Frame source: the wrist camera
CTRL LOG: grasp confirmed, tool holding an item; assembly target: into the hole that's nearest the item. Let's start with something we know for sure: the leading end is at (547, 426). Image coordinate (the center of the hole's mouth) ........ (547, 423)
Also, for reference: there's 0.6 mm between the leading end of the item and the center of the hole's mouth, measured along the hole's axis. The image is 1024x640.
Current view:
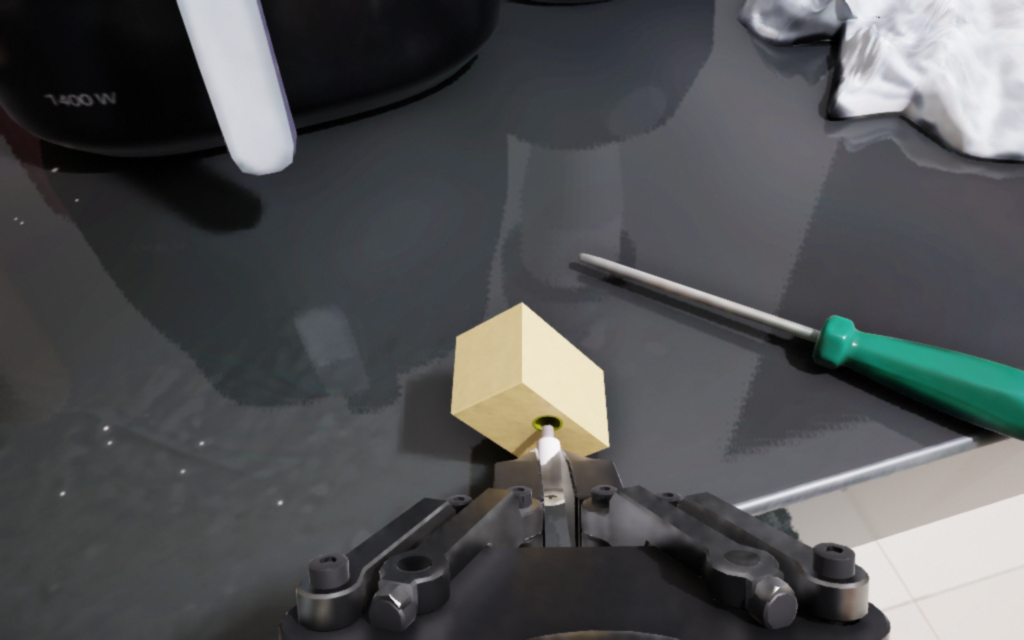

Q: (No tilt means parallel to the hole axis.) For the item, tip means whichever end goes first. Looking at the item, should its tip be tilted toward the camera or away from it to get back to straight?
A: away
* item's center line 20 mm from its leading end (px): (550, 487)
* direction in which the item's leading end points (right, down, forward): [-0.01, -0.81, 0.58]
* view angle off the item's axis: 62.3°
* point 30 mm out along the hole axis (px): (549, 513)
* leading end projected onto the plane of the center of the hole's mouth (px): (547, 424)
